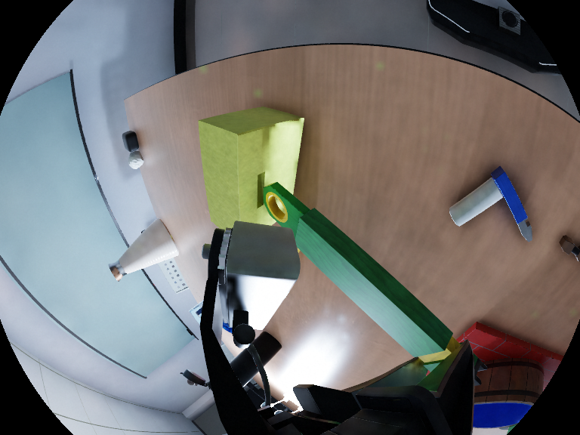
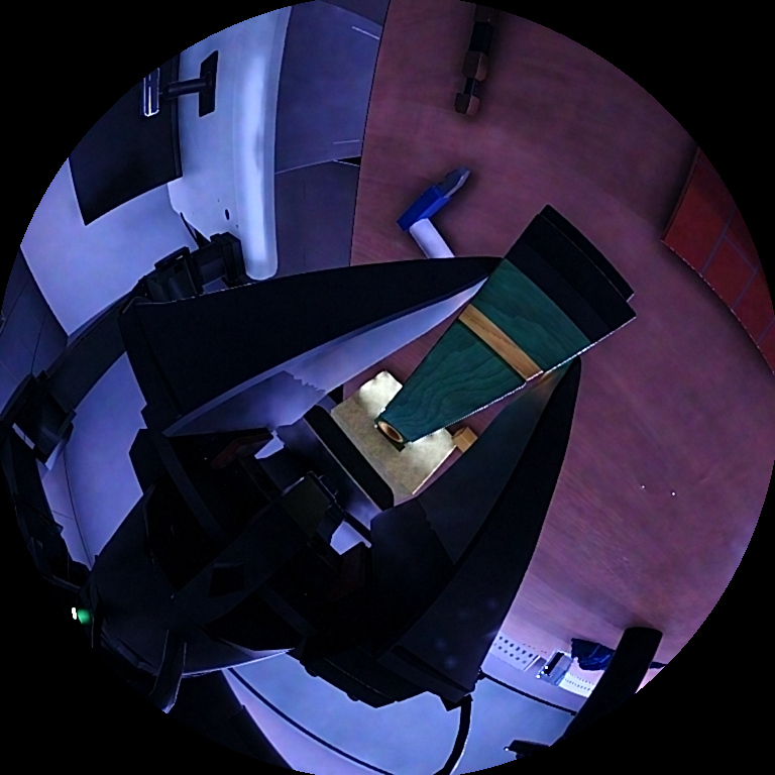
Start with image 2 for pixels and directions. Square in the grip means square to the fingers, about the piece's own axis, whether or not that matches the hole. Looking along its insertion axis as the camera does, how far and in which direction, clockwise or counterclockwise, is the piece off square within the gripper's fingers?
It's 9° counterclockwise off square in the fingers.
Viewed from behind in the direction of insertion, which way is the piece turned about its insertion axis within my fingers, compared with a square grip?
Anticlockwise
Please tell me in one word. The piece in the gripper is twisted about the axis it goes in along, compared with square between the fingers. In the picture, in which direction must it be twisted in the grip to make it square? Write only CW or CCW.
CW
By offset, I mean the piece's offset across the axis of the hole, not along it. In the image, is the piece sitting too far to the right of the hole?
No
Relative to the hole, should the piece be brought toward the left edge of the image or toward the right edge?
It should be brought toward the right edge.
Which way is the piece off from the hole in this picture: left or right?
left
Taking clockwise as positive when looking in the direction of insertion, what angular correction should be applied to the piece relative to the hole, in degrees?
8°
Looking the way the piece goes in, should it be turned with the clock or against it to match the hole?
With it
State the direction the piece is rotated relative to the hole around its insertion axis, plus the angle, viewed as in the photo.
counterclockwise, 8°
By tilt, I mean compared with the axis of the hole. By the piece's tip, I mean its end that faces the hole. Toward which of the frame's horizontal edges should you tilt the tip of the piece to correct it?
Toward the bottom edge
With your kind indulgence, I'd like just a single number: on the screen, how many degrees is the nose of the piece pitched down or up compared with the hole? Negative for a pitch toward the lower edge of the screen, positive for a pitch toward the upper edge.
+10°
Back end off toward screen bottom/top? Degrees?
Toward screen bottom, 10°
